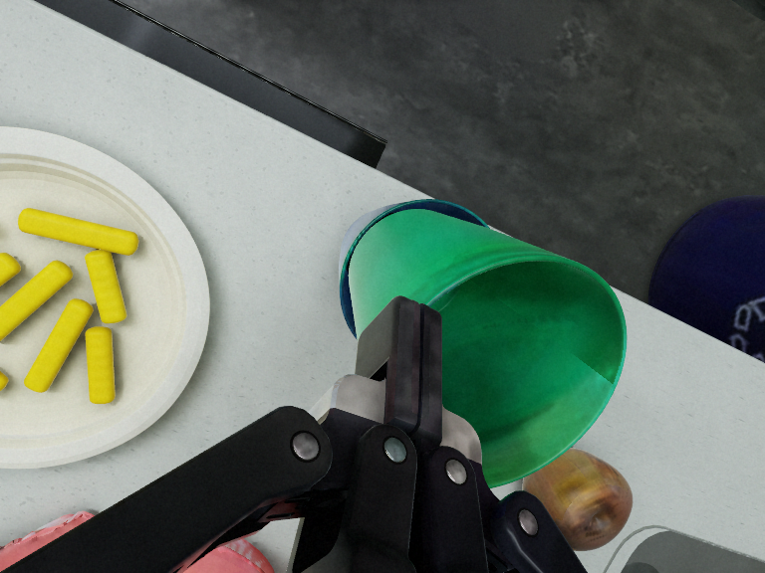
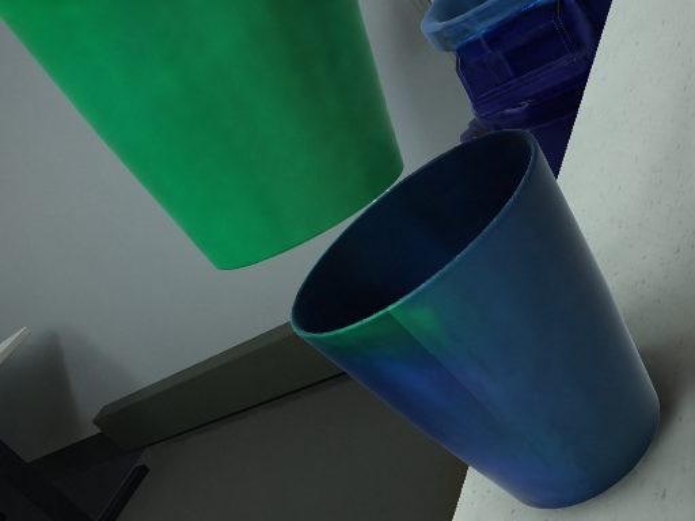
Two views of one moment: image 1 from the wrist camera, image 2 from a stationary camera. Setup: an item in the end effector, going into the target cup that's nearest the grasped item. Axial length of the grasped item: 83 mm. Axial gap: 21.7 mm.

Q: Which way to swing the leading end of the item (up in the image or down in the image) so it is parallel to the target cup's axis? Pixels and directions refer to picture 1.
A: down
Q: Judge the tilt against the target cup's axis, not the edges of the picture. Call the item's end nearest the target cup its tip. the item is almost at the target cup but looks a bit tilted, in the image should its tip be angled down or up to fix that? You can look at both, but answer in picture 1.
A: its tip should be angled down.
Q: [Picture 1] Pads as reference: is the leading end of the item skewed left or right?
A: left
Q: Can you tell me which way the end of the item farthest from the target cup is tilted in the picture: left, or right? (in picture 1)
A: Right
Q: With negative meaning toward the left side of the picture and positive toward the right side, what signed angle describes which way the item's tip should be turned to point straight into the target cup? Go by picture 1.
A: +4°
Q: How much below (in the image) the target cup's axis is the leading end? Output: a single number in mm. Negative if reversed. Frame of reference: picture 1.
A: -14
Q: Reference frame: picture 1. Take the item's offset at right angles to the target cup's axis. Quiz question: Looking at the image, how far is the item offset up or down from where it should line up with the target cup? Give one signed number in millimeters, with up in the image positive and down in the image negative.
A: +14 mm
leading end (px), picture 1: [409, 269]
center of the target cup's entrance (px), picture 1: [426, 286]
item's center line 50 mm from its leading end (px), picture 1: [460, 328]
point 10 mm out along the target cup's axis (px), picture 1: [433, 292]
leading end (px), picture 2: [308, 214]
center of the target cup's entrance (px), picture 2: [405, 227]
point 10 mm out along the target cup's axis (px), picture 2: [382, 198]
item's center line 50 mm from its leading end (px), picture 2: [203, 20]
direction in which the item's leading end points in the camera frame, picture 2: [0.46, 0.85, 0.27]
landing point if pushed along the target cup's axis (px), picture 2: [364, 279]
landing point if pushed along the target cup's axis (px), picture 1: [396, 258]
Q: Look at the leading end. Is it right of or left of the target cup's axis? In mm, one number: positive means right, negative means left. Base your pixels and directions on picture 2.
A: -16
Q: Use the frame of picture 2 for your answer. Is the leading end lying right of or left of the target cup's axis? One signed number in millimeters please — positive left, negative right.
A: 16
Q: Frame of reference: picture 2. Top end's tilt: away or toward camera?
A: away
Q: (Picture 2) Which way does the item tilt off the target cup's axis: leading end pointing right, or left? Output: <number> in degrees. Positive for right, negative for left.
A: -12
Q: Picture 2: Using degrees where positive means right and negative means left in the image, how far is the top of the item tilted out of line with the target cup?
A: 12°
